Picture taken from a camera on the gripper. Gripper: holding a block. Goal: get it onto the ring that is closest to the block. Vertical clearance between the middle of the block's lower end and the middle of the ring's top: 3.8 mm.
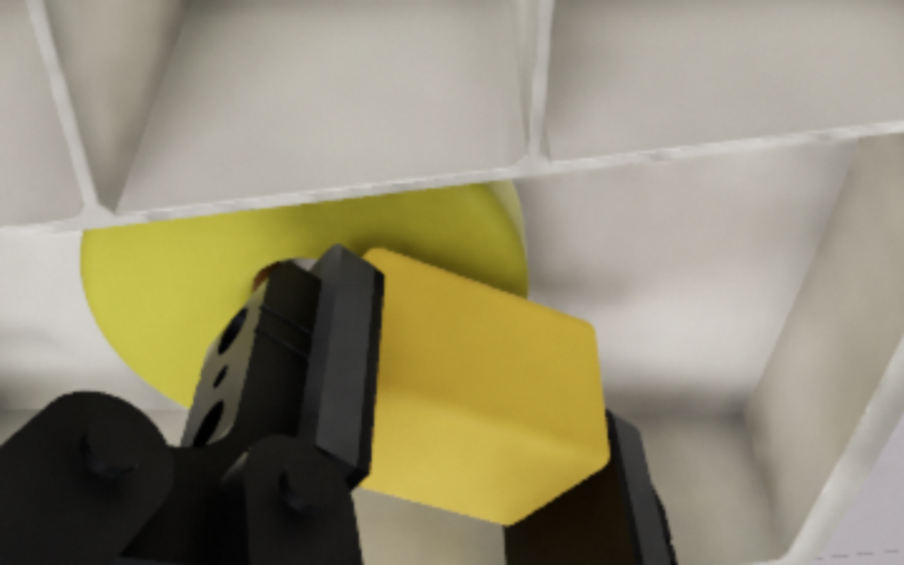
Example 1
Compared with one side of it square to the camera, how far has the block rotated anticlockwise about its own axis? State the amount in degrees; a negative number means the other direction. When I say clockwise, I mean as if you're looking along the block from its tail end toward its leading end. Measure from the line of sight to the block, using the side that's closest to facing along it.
-31
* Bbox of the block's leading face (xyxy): [295, 238, 599, 395]
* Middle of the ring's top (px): (303, 306)
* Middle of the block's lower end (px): (445, 324)
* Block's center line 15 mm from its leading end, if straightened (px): (446, 406)
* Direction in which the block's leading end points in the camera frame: [0.03, -0.79, 0.62]
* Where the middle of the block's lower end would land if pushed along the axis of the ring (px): (445, 305)
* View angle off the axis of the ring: 45°

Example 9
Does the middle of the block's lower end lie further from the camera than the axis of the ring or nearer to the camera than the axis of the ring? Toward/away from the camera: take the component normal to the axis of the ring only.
Nearer

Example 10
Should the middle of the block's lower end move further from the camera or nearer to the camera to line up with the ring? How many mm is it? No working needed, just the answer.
2.0 mm further

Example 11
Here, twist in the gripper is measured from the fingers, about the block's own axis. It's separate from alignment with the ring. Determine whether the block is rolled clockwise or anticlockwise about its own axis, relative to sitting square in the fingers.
Anticlockwise

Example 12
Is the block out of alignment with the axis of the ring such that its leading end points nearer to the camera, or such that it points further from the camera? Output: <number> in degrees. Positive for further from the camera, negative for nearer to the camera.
-10

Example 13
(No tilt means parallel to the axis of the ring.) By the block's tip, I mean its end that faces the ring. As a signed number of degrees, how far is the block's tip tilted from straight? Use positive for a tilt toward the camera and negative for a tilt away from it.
+10°
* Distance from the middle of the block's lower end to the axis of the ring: 20.6 mm
